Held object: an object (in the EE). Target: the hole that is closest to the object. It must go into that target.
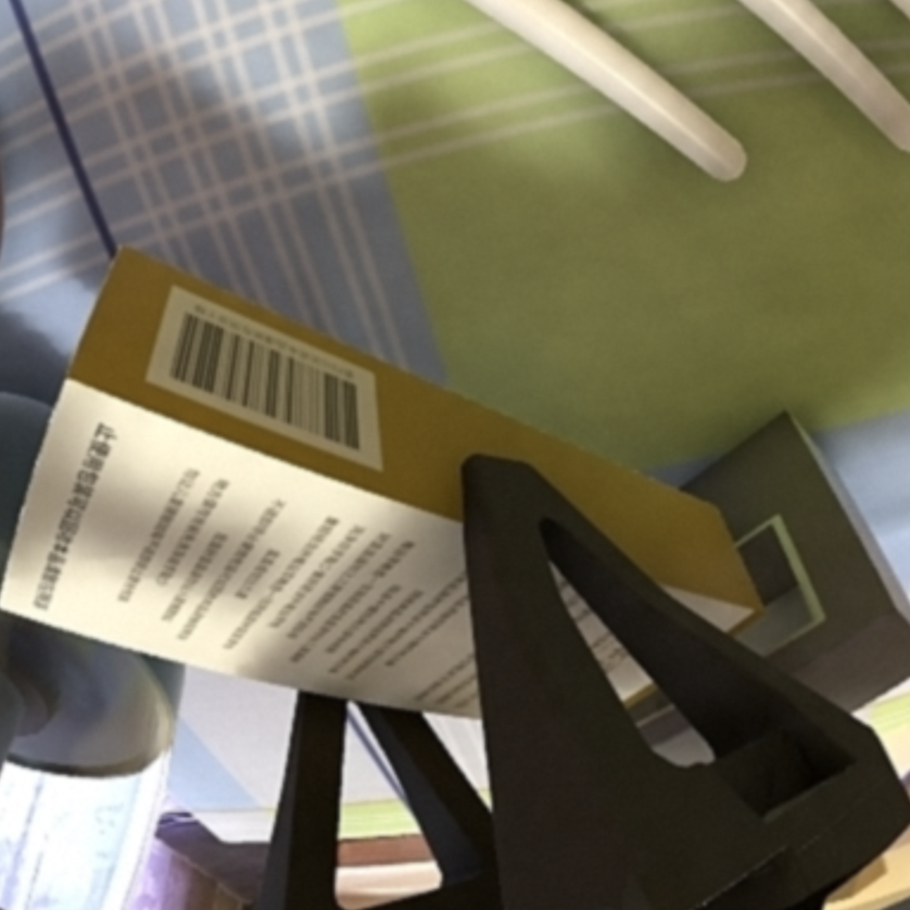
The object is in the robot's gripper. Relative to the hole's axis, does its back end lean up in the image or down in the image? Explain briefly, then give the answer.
Leading end at (652, 625)
50 mm back along its center line: (495, 586)
If it were straight, that would be at (514, 529)
The difference has a component of 57.2 px down in the image
At about 4.74 px/mm, that's 57.2 / 4.74 = 12.1 mm
Its back end leans asin(12.1 / 50) = 14° that way, so its leading end points up in the image
Answer: Down
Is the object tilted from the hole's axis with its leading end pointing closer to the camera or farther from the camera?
Farther
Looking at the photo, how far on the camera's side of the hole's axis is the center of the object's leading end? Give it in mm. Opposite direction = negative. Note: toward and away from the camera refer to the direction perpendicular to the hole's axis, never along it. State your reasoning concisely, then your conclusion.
Leading end at (652, 625), hole at (691, 632)
Gap along the axis ≈ 7.8 mm
Pushed straight in, it lands at (669, 637)
Its miss has a component of 15.4 px farther from the camera
Scale that way ≈ 2.83 px/mm
Offset = 15.4 / 2.83 = 5.4 mm
Answer: -5.4
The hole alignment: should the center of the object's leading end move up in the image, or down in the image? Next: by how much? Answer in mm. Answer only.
Up, 4.1 mm
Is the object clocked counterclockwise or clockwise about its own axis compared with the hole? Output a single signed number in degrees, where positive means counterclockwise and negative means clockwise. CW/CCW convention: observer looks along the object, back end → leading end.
-1
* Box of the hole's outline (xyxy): [591, 522, 814, 738]
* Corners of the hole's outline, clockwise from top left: (591, 639), (772, 522), (814, 620), (606, 738)
